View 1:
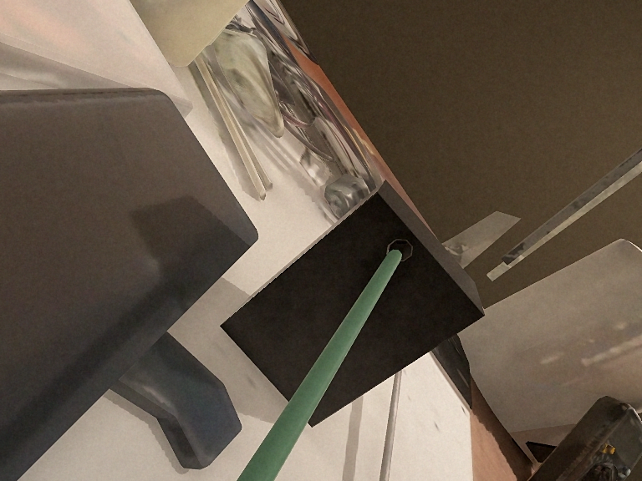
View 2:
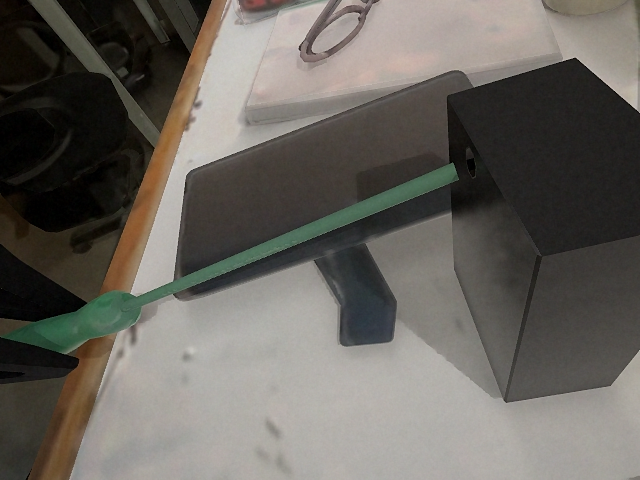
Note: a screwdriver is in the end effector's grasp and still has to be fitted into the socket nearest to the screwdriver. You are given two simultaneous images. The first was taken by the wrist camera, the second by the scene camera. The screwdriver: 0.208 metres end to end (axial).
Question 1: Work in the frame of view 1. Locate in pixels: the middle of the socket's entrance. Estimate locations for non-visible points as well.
(399, 250)
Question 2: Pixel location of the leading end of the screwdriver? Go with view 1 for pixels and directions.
(394, 255)
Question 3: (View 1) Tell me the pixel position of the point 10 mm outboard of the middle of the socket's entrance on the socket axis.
(397, 259)
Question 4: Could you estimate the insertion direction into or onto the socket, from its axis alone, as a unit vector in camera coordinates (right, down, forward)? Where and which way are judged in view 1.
[0.23, -0.26, 0.94]
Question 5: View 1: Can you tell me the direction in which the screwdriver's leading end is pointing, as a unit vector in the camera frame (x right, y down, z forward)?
[0.39, -0.36, 0.85]
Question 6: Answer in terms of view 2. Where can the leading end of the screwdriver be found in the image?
(456, 171)
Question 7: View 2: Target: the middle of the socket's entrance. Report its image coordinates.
(470, 163)
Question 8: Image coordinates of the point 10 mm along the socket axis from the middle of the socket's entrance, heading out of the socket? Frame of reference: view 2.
(432, 173)
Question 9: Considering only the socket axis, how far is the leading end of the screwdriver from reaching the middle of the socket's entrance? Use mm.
3.6 mm
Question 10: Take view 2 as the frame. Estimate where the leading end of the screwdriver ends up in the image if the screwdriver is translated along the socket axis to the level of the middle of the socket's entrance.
(470, 167)
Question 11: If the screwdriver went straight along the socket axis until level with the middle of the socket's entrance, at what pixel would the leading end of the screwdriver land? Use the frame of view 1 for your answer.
(395, 252)
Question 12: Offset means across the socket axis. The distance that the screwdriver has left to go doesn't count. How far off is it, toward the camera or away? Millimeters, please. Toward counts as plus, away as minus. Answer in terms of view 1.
-1.2 mm
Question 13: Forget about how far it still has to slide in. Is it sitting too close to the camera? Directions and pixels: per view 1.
No
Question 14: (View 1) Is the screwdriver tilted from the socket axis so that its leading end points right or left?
right
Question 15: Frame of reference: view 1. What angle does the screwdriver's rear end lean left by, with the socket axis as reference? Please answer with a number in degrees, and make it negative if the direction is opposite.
+8
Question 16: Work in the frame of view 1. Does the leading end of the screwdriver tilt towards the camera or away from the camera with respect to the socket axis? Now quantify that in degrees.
towards, 9°
